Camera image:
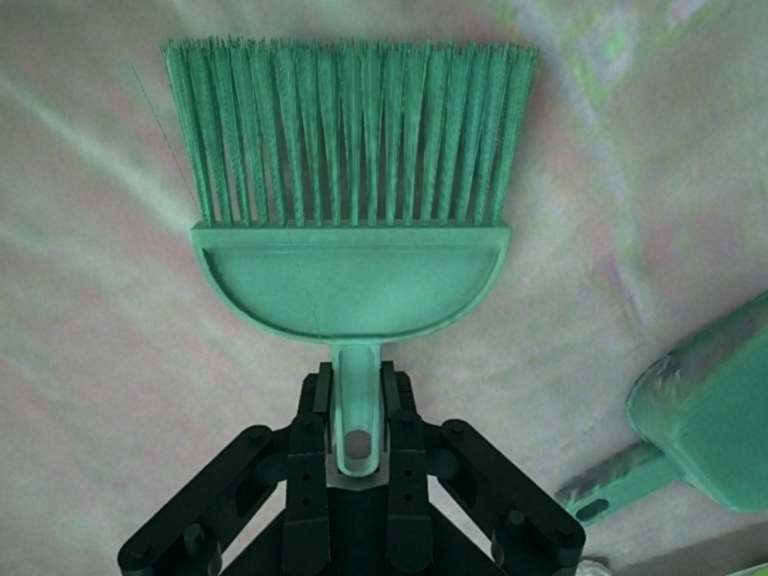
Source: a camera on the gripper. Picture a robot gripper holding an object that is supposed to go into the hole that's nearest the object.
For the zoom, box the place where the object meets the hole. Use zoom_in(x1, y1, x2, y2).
zoom_in(270, 370, 430, 530)
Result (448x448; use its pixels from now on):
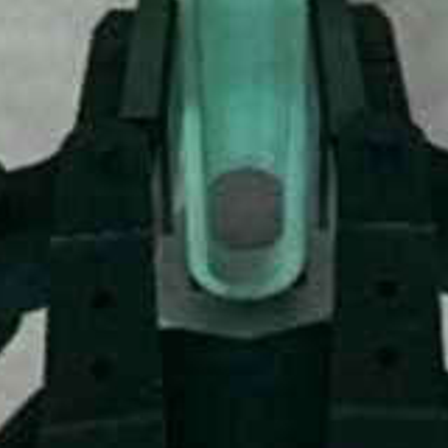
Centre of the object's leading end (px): x=247, y=282
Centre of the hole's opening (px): x=247, y=267
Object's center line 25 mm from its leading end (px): x=245, y=181
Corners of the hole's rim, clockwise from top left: x=189, y=248, x=306, y=244, x=307, y=286, x=186, y=290
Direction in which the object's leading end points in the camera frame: [-0.01, 0.90, 0.44]
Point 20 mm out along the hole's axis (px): x=243, y=189
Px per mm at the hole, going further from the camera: 4.2
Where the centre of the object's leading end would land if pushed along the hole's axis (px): x=247, y=289

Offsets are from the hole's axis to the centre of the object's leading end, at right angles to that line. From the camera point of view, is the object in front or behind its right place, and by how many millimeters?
In front, 5.1 mm

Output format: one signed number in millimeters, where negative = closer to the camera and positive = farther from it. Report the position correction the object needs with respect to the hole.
5.1

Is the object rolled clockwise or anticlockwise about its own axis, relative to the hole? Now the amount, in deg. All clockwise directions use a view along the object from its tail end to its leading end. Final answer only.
Anticlockwise, 2°

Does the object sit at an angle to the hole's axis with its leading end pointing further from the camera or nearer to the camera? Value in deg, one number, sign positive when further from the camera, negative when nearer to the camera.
-1

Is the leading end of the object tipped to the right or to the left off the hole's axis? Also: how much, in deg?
Left, 1°
